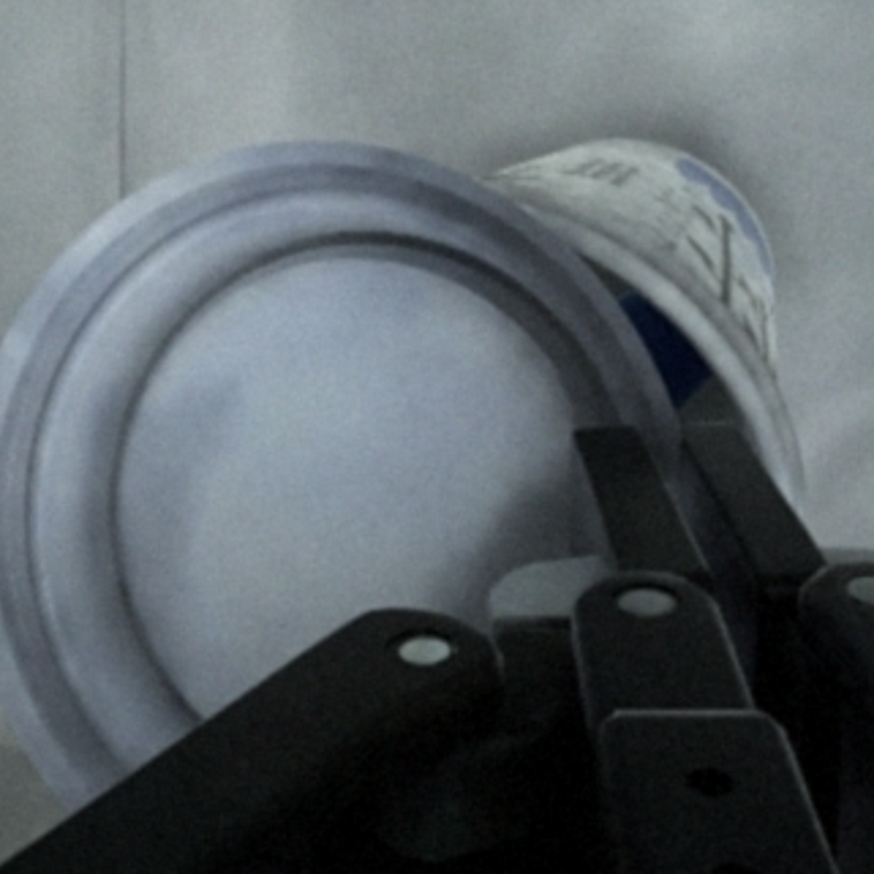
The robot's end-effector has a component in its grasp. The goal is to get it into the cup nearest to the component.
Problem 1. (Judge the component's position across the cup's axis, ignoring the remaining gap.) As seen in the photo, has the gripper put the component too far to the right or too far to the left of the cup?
It has put it too far to the left.

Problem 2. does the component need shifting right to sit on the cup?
yes

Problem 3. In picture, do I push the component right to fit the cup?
Yes

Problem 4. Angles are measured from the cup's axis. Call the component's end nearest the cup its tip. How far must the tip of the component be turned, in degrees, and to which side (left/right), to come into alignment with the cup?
1.9 degrees, left

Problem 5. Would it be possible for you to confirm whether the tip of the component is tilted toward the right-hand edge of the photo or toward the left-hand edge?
It is tilted toward the right-hand edge.

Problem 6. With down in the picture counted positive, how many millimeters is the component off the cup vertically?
-6 mm

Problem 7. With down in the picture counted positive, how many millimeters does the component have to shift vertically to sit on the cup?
6 mm

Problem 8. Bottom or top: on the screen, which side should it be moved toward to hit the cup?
bottom

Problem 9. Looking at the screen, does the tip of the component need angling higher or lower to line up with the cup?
Higher
